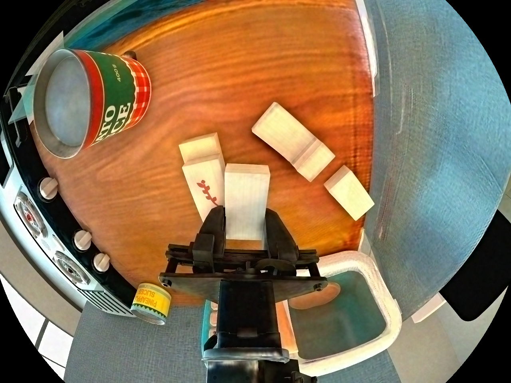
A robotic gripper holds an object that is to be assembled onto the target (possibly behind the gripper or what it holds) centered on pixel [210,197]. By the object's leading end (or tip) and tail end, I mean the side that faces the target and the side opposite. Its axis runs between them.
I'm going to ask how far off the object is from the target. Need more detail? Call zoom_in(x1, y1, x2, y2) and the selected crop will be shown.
zoom_in(130, 130, 320, 320)
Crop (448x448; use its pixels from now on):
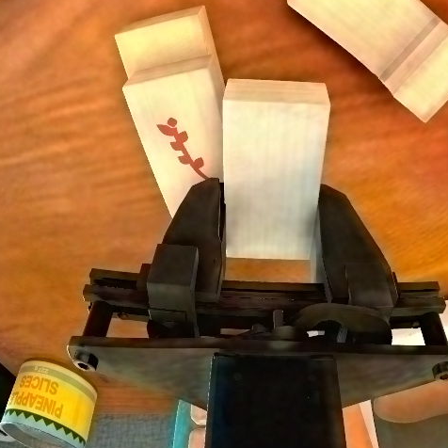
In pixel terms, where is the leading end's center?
(271,164)
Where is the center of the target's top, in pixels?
(189,159)
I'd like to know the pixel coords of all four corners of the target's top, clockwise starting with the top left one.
(120,86), (209,66), (253,221), (176,232)
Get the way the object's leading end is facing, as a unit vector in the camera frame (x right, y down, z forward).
[-0.04, -0.53, 0.85]
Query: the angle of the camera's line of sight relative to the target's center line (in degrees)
33.3
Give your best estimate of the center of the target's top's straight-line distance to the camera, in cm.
15.0 cm
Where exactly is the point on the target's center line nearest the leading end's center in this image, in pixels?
(188,162)
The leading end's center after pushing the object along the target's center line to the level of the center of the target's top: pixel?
(271,160)
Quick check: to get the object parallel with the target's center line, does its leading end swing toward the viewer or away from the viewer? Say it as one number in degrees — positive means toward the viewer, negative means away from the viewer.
-2.3
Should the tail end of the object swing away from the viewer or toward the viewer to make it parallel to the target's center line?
Toward
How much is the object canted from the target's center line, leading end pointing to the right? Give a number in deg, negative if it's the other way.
+0.4
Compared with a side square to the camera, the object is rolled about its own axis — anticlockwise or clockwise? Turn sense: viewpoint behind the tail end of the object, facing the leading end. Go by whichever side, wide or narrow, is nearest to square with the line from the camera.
Clockwise
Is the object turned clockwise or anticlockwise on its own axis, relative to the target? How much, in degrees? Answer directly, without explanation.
13.9° clockwise
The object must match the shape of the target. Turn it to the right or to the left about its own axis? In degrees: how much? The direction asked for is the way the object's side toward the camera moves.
13.9° left
